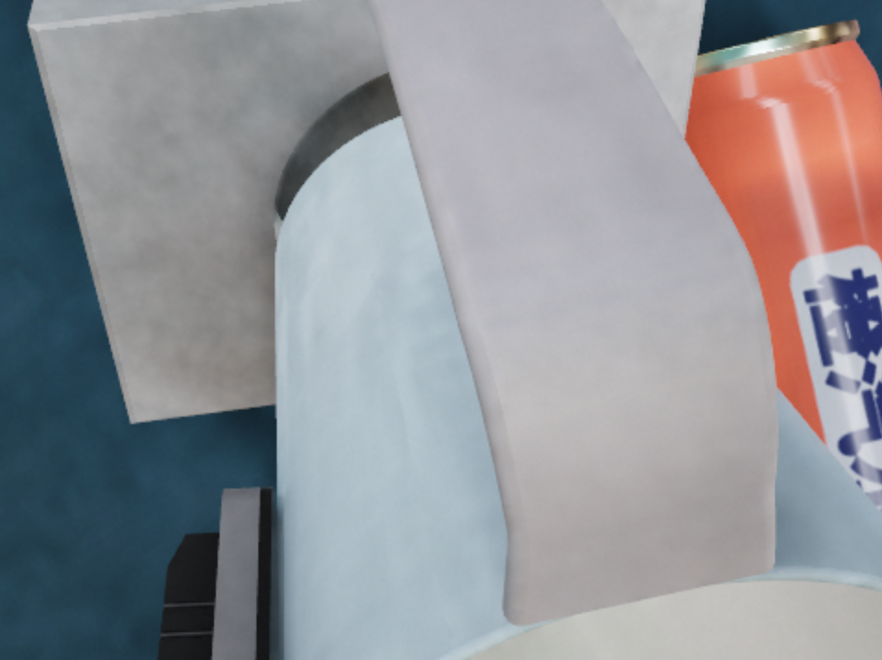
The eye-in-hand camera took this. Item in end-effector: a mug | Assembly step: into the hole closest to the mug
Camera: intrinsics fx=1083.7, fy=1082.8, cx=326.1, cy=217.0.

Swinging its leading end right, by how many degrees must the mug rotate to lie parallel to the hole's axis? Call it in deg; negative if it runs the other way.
1

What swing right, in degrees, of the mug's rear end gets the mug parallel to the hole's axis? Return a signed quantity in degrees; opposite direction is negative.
-1

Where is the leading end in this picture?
(440, 247)

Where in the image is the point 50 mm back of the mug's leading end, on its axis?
(511, 443)

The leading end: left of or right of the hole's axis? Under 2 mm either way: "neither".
left

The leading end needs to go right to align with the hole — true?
yes

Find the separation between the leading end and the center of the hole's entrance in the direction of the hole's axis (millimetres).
10 mm

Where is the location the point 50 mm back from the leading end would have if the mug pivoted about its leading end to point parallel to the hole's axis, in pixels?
(506, 449)

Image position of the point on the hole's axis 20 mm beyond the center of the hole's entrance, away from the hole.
(466, 274)

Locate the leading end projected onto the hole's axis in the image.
(454, 239)

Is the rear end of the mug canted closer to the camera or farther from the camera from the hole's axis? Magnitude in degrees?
closer, 1°

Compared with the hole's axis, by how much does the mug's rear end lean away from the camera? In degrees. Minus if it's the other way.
-1

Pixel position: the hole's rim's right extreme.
(609, 154)

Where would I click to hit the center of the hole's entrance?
(444, 209)

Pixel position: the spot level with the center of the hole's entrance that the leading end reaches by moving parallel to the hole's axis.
(430, 216)

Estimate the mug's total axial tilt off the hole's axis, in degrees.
2°
